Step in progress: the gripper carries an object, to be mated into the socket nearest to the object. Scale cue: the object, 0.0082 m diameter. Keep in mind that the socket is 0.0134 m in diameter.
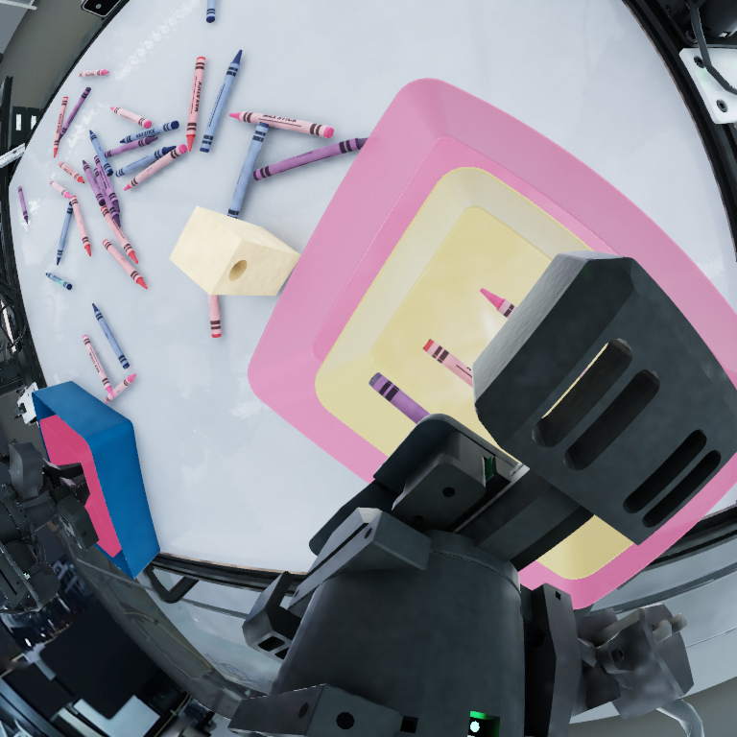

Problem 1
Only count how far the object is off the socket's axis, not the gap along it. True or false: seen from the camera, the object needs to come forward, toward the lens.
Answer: True

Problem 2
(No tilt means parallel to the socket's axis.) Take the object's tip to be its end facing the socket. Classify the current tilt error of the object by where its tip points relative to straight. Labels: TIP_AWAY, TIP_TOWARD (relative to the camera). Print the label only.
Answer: TIP_AWAY

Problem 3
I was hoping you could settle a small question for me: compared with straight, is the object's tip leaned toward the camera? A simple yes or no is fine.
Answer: No

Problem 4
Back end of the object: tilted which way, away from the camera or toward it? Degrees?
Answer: Toward the camera, 4°
